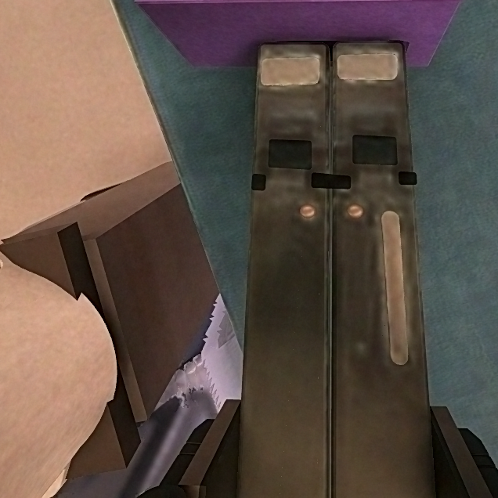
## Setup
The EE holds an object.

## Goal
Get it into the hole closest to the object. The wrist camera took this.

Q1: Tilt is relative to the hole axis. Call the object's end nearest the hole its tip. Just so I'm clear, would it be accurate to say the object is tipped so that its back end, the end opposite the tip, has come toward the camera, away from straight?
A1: No

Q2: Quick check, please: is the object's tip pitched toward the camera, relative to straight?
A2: Yes

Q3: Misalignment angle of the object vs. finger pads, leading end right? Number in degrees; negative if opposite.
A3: 0.6

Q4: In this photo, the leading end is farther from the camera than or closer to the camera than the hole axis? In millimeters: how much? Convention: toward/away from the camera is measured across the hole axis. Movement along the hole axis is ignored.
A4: closer, 9.0 mm

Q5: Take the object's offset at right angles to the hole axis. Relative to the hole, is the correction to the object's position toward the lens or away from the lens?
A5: Away from the lens

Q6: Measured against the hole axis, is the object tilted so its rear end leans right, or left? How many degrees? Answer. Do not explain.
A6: right, 0.8°

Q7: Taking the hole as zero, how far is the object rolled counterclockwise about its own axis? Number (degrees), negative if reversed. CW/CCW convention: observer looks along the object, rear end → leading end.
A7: -0.3
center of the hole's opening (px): (338, 51)
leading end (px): (331, 47)
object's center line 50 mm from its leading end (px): (330, 172)
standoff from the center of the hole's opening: 3.3 mm
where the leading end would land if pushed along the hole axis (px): (331, 40)
